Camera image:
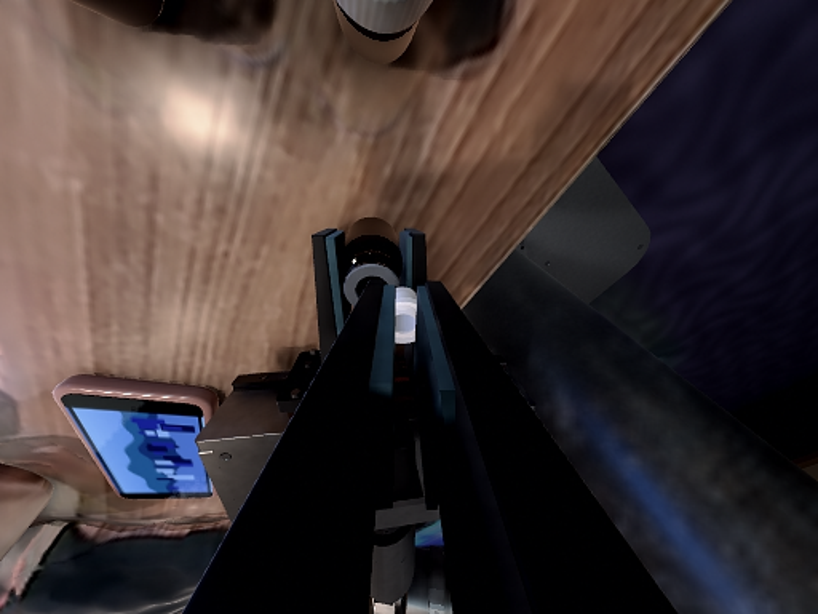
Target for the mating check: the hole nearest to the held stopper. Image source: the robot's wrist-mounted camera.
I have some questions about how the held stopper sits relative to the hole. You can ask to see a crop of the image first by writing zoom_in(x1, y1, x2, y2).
zoom_in(320, 220, 480, 380)
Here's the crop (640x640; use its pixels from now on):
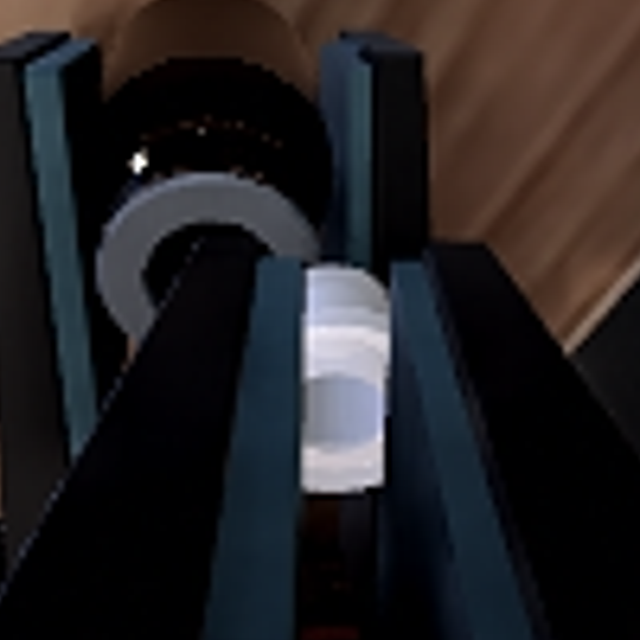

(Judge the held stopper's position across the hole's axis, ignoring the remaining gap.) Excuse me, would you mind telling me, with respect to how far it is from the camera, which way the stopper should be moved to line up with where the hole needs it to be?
Nearer the camera

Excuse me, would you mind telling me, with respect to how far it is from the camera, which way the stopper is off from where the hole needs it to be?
Too far from the camera

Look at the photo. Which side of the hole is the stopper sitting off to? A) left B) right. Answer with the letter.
B

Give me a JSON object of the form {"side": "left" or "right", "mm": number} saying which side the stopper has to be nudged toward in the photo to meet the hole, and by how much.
{"side": "left", "mm": 9.8}
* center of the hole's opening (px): (212,281)
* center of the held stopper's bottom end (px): (333,313)
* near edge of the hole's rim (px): (204,224)
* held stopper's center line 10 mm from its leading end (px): (335,393)
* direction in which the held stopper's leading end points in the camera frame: [-0.04, -0.64, 0.77]
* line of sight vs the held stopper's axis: 37.6 deg
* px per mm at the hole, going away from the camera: 10.1
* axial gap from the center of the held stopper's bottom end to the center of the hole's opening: 3.1 mm
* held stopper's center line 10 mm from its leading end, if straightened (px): (347,386)
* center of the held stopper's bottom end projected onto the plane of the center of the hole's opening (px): (329,293)
